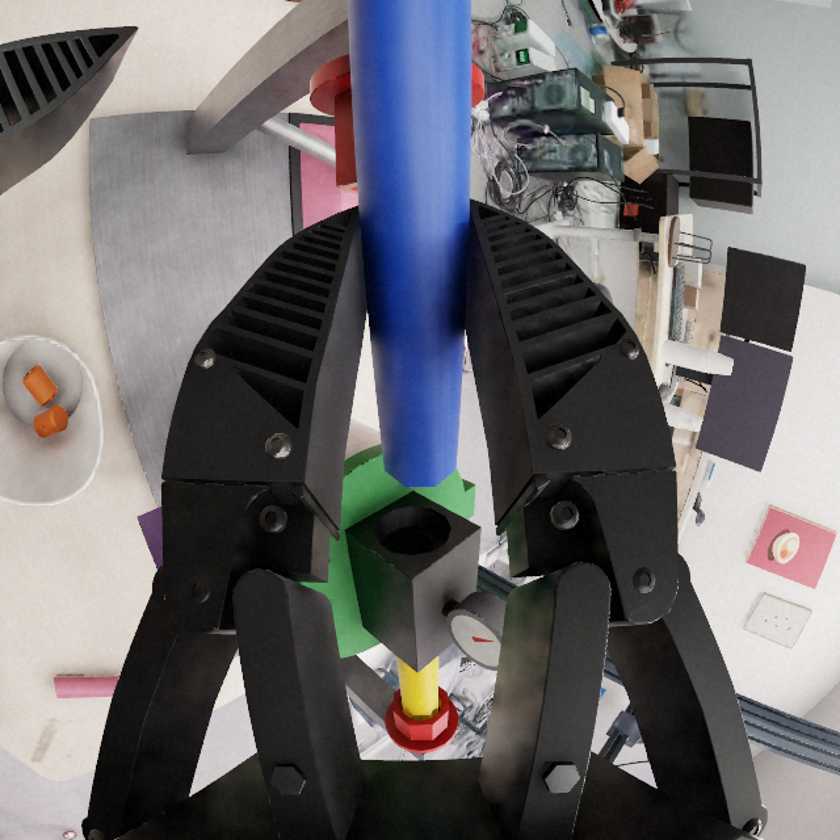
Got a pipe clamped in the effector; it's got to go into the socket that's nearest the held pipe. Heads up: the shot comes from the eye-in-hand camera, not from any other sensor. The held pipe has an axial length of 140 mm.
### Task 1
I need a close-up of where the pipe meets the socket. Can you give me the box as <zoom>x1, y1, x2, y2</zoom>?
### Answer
<zoom>240, 230, 730, 720</zoom>
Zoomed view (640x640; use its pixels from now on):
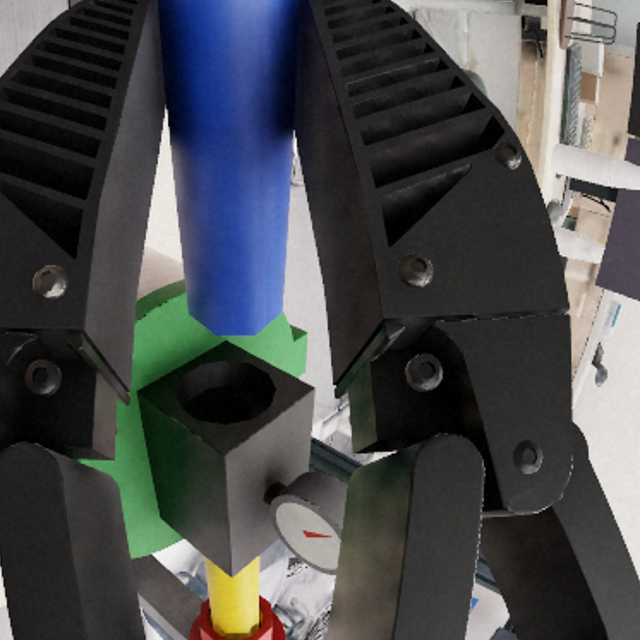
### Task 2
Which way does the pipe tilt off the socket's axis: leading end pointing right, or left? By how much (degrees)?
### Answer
0 degrees
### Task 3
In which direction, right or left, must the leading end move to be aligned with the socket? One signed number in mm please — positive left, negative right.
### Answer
3.4
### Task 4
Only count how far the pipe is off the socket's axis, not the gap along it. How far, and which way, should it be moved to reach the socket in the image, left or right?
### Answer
3.4 mm left
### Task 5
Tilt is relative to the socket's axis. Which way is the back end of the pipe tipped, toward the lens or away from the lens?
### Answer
Toward the lens
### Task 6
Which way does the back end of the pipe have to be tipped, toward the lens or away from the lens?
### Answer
Away from the lens
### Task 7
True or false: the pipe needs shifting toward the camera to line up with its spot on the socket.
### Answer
False
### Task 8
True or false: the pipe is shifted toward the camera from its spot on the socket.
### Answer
True
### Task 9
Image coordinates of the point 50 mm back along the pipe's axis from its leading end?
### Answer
(231, 116)
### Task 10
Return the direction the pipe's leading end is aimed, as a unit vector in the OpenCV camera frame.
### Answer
[0.02, 0.75, 0.66]
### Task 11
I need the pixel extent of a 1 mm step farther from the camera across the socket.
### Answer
2.2
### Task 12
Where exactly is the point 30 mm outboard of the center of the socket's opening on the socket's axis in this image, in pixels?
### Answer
(222, 304)
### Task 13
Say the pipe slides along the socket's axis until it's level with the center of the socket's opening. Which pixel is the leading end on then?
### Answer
(238, 416)
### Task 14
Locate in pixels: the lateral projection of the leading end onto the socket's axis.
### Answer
(221, 280)
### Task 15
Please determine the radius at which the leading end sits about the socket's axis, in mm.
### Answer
12.1 mm
